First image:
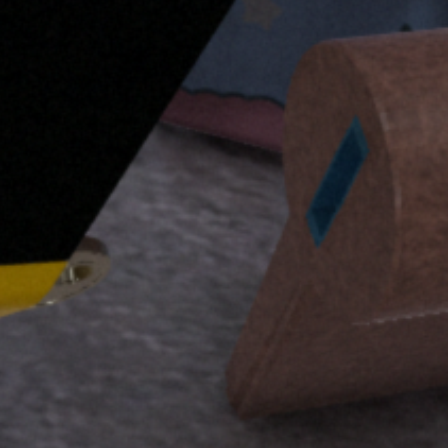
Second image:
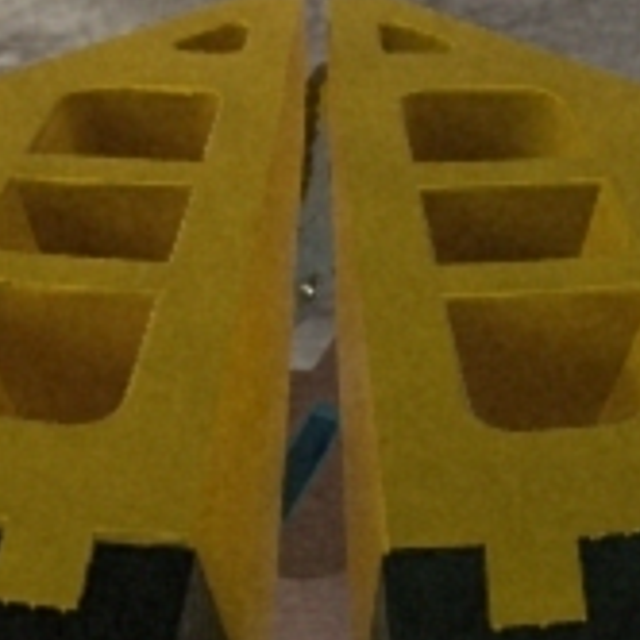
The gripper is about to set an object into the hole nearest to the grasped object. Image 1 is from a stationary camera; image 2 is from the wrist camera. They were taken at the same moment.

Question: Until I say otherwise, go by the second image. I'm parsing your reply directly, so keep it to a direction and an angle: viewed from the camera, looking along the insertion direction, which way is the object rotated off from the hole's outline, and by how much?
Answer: clockwise 6.5°
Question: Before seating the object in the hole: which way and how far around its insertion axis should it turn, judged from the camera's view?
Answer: counterclockwise 6.5°
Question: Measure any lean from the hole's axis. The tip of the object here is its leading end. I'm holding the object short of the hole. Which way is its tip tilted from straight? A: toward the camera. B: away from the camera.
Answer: A
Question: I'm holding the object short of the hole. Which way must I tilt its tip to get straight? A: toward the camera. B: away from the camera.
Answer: B
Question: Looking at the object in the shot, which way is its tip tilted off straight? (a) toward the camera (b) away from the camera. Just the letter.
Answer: a
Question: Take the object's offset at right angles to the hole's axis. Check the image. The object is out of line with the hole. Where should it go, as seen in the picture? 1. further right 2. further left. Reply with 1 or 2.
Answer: 2
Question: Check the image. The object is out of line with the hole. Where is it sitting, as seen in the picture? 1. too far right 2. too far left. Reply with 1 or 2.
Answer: 1
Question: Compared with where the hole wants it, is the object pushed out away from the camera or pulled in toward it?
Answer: Pushed out
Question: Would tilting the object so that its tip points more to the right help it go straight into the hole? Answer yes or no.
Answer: yes
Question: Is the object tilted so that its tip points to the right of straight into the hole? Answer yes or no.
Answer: no
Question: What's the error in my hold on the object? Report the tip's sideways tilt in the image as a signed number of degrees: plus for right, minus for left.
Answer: -6.6°
